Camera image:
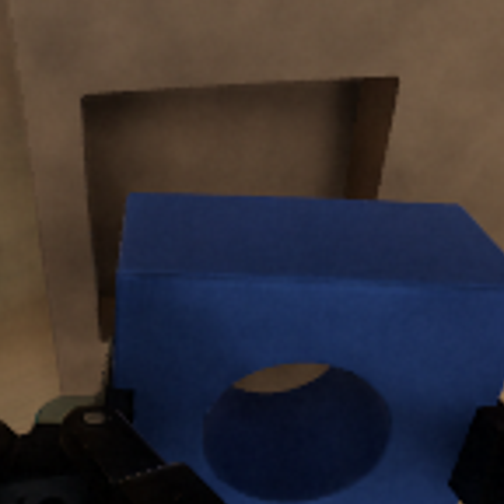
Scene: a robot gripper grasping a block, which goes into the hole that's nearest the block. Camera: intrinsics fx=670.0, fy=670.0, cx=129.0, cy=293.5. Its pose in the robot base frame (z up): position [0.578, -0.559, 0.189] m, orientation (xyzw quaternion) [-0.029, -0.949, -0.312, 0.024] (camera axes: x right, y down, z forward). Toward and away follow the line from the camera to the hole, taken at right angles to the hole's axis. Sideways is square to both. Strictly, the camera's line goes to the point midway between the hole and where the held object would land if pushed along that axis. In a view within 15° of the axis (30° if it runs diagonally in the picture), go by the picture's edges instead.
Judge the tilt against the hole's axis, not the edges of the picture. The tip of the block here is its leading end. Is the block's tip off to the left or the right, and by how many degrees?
The right, 4°

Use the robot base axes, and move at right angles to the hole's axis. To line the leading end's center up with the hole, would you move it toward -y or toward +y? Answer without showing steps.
-y

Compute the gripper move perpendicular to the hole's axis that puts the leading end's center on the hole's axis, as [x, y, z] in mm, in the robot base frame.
[6.0, -17.2, 0.0]

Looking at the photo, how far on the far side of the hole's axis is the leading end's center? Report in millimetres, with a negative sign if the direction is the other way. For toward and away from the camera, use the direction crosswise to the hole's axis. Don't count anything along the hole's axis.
18.2

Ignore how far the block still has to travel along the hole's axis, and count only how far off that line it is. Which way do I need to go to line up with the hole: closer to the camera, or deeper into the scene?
Closer to the camera.

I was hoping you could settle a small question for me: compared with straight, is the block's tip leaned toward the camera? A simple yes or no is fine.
No

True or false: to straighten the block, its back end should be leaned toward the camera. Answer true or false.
false

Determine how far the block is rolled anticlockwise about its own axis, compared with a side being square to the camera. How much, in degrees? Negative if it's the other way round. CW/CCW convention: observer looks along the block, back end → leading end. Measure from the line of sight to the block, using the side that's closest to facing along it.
-18

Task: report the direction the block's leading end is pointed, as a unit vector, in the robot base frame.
[-0.10, 0.09, -0.99]

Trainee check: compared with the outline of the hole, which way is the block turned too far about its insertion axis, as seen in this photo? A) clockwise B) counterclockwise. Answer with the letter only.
A

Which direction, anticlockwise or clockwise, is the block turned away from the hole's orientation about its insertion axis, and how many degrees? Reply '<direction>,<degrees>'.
clockwise,3
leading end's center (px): [271, 334]
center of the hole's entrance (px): [232, 225]
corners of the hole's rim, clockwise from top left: [77, 93], [402, 73], [351, 326], [99, 344]
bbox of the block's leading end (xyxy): [121, 189, 463, 449]
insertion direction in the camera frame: [-0.06, -0.59, 0.80]
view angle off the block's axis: 36°
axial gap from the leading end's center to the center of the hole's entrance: 25.8 mm
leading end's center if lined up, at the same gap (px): [252, 280]
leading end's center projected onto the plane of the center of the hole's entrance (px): [250, 276]
